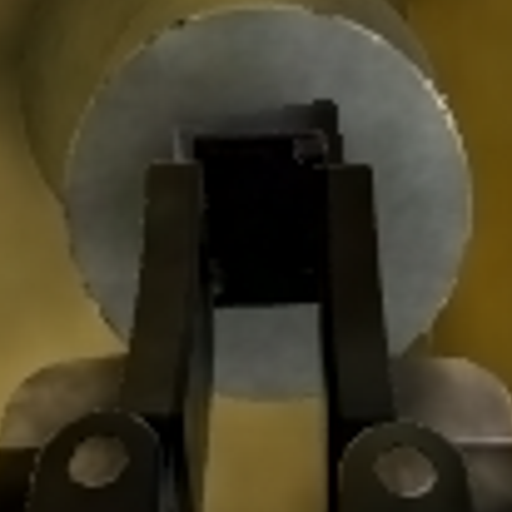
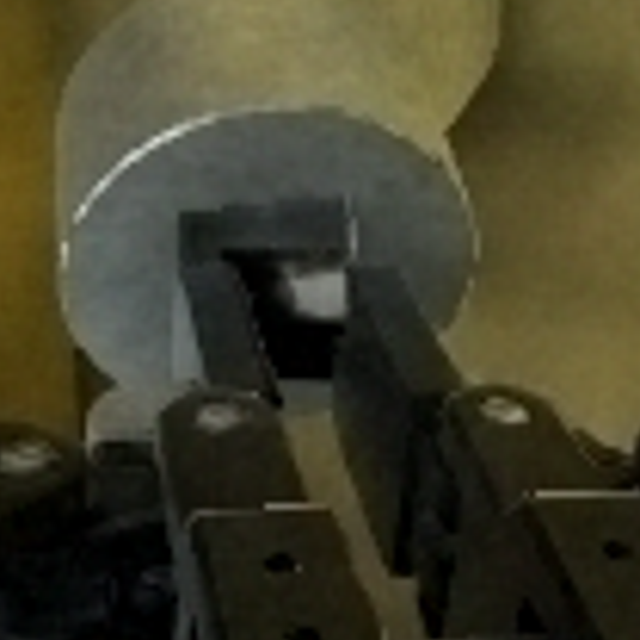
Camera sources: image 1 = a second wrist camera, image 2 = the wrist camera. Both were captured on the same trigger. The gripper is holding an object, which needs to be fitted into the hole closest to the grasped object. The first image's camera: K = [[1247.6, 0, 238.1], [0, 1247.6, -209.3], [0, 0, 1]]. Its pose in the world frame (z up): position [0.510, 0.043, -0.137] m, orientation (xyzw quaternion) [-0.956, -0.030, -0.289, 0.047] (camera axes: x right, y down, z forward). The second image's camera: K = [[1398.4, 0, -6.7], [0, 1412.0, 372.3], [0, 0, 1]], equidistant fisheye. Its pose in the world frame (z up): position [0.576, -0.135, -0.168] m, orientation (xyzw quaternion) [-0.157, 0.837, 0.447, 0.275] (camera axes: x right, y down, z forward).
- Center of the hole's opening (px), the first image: [266, 206]
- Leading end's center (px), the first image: [257, 207]
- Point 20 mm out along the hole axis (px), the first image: [263, 275]
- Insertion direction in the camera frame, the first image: [0.04, -0.07, 1.00]
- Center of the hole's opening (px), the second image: [271, 281]
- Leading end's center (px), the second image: [281, 313]
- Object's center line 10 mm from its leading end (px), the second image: [290, 366]
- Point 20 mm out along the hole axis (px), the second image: [291, 397]
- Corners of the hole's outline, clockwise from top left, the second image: [175, 212], [358, 193], [356, 344], [191, 361]
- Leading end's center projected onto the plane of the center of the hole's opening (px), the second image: [277, 290]
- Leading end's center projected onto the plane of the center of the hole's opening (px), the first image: [258, 194]
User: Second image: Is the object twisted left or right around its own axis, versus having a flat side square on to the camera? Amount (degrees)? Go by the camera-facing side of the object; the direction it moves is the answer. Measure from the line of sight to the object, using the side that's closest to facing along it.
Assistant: Right, 14 degrees
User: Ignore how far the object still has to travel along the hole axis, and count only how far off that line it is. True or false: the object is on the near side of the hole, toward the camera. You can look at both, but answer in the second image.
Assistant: False
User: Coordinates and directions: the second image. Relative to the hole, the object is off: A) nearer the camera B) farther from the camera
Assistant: B
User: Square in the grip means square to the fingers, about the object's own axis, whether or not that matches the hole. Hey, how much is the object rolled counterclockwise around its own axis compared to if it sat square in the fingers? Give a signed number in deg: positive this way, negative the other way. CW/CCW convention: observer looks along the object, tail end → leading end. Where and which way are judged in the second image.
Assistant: -1
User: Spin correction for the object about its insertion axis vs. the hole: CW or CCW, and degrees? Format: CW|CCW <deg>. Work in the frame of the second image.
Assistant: CCW 9
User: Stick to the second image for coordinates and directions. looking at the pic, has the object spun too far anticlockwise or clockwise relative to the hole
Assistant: clockwise
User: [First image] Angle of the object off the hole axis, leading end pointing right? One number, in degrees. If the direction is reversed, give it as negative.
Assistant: -2
